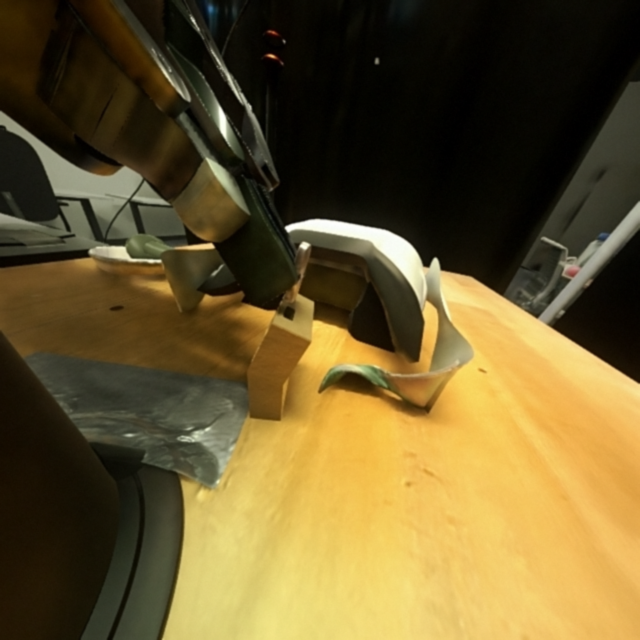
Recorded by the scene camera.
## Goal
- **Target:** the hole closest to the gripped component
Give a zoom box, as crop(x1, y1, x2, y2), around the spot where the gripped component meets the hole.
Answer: crop(220, 210, 330, 320)
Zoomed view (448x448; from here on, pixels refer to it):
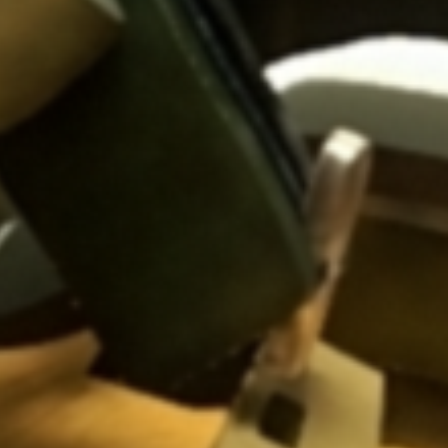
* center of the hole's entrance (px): (283, 419)
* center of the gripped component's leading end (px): (284, 370)
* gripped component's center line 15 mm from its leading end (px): (325, 231)
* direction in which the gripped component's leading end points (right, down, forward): [-0.33, 0.85, 0.41]
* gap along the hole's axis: 3.5 mm
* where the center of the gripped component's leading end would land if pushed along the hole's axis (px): (269, 397)
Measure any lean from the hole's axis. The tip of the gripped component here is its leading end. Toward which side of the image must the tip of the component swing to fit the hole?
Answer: Left
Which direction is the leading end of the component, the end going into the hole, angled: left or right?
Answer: right
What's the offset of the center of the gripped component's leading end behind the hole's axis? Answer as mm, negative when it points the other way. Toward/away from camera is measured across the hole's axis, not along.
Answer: 3.2
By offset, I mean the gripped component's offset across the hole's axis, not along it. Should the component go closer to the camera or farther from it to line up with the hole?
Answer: Closer
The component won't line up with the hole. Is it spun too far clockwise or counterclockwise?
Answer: It's spun 10° too far clockwise.
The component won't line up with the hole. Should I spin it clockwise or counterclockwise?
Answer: Spin it 10° counterclockwise.
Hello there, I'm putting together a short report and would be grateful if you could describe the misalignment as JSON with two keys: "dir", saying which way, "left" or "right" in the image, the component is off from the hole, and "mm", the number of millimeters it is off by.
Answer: {"dir": "left", "mm": 2.4}
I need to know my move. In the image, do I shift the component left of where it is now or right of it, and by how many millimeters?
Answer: Right of it, 2.4 mm
